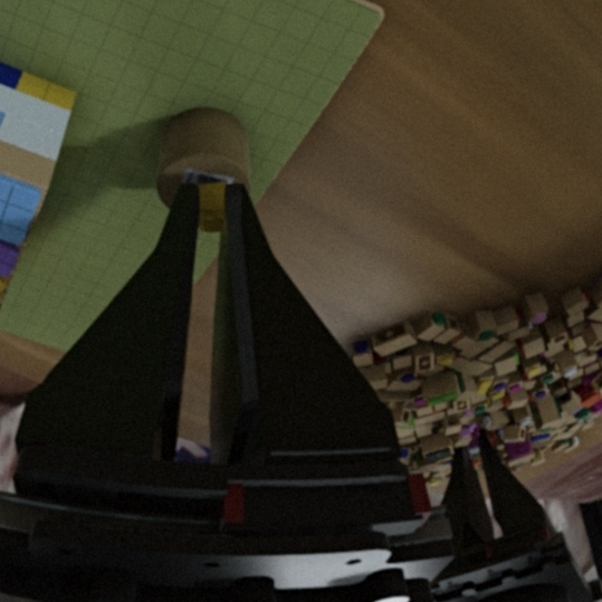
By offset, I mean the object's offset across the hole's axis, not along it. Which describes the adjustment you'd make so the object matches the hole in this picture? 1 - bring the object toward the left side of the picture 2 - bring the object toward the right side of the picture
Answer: 1
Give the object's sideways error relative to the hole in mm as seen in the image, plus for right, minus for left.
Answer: +2.8 mm
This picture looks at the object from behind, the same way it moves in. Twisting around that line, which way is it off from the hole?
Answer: Counterclockwise.
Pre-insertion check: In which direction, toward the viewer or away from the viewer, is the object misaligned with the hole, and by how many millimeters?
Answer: Toward the viewer, 0.7 mm
